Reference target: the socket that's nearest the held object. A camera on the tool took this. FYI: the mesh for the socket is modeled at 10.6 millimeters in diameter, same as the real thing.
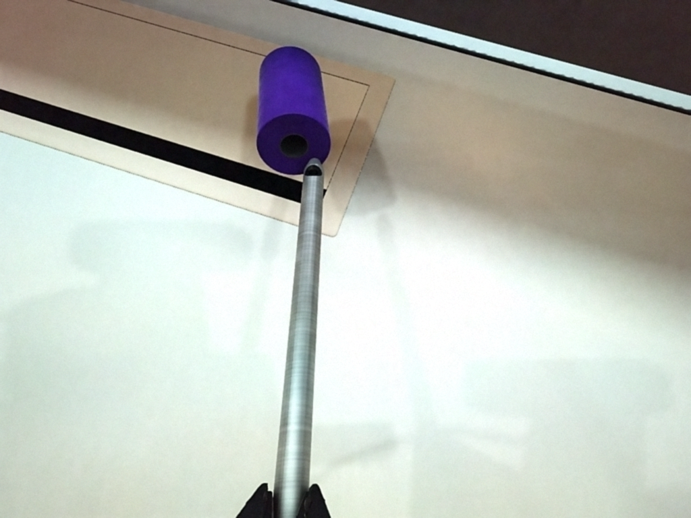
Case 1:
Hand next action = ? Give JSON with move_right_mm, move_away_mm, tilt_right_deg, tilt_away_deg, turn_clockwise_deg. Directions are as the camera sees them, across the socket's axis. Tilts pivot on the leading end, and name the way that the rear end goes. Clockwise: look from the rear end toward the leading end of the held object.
{"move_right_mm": -7.7, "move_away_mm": -4.3, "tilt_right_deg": 6, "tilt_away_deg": 0, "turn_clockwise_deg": 0}
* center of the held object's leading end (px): (314,162)
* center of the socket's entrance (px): (294,146)
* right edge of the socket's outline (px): (307,145)
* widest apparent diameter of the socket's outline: 27 px
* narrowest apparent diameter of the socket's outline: 22 px
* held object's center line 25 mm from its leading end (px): (311,205)
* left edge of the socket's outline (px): (280,146)
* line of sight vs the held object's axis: 37.8°
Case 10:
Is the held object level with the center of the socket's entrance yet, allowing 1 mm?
no
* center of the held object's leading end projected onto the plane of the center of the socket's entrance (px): (313,154)
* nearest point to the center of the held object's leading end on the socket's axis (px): (294,154)
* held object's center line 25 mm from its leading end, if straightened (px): (318,204)
